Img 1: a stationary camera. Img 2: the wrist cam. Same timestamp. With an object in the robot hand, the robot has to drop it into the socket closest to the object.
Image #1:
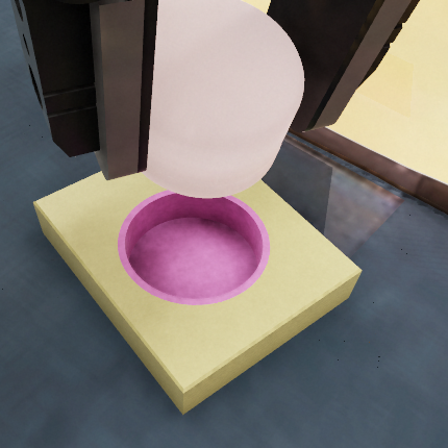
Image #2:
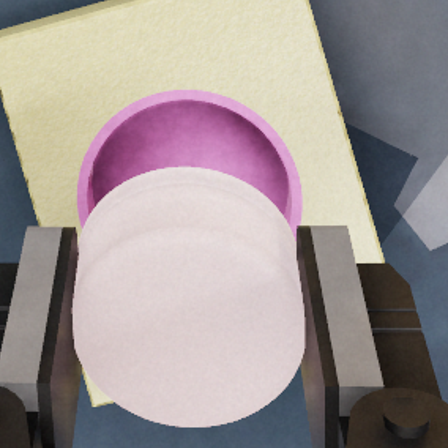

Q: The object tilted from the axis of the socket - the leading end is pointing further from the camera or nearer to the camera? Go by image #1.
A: further

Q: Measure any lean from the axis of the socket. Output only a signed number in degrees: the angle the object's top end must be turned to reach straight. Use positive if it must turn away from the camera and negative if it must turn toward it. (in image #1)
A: 14

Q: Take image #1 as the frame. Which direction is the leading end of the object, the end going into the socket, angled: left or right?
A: left

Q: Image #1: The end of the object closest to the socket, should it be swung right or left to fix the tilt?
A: It should be swung right.
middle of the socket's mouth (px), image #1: (194, 241)
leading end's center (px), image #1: (199, 126)
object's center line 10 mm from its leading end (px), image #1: (208, 90)
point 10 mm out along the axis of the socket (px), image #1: (195, 213)
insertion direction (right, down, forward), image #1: [-0.06, 0.55, 0.83]
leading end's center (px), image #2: (186, 263)
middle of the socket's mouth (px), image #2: (188, 200)
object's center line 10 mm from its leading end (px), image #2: (187, 304)
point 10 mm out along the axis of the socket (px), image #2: (187, 217)
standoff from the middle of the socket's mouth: 0.0345 m
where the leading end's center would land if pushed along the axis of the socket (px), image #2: (189, 198)
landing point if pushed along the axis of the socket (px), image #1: (194, 240)
